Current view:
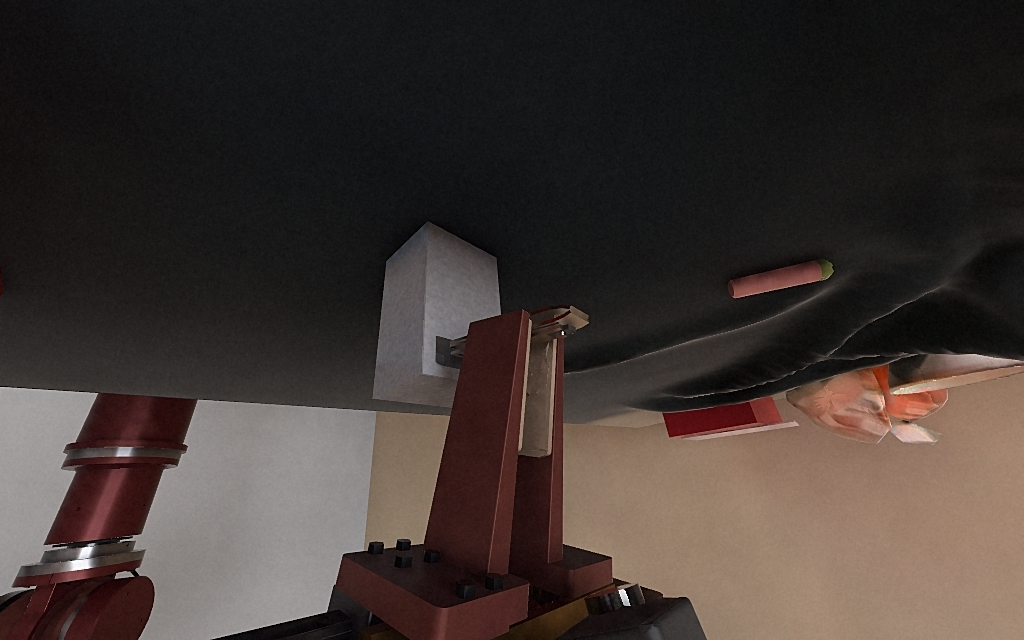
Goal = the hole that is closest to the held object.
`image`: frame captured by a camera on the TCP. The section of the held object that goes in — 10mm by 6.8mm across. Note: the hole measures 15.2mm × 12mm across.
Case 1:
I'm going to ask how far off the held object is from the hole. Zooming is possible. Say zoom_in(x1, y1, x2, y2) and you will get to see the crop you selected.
zoom_in(400, 310, 500, 410)
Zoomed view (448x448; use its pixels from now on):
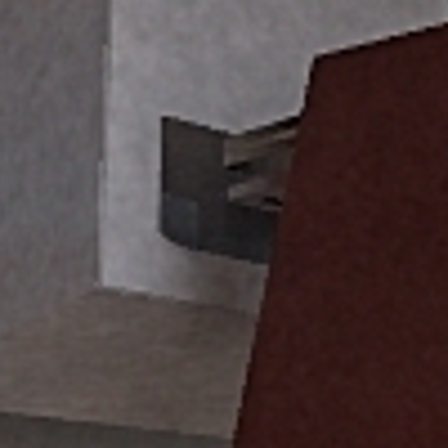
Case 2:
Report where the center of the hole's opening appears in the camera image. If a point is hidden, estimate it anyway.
[230, 194]
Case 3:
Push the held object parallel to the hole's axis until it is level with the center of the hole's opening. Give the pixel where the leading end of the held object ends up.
[231, 195]
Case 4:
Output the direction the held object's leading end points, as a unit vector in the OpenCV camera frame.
[-0.77, 0.23, 0.59]
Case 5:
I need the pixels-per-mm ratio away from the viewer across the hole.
8.5
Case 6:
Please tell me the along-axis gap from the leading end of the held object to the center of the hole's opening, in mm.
4.5 mm
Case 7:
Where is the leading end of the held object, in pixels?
[262, 180]
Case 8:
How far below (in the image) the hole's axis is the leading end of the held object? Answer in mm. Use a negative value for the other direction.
0.2
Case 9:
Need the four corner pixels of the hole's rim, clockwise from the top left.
[160, 113], [295, 151], [298, 272], [157, 242]
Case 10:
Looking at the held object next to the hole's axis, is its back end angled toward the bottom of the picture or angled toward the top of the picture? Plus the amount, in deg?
Down, 9°
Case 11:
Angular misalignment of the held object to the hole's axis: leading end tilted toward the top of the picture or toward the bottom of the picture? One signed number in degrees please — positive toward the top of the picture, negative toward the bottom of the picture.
9
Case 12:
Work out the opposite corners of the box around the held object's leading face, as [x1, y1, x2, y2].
[219, 136, 302, 222]
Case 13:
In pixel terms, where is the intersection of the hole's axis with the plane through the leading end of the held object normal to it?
[261, 178]
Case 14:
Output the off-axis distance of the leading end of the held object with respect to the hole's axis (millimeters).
0.2 mm
